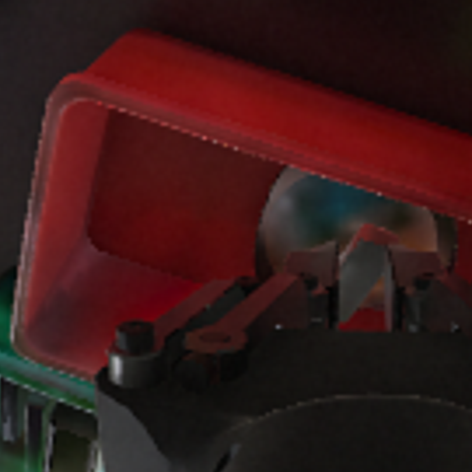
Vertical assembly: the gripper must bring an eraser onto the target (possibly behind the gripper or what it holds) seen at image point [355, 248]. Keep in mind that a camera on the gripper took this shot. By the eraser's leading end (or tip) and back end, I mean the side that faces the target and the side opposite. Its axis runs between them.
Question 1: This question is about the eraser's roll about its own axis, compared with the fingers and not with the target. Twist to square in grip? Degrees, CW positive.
-27°
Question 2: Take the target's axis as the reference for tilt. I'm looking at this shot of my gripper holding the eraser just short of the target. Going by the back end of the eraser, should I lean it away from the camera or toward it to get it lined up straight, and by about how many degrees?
Toward the camera, 8°
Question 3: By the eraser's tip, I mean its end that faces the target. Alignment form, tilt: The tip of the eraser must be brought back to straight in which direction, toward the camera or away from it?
The tip must be brought back 8° away from the camera.
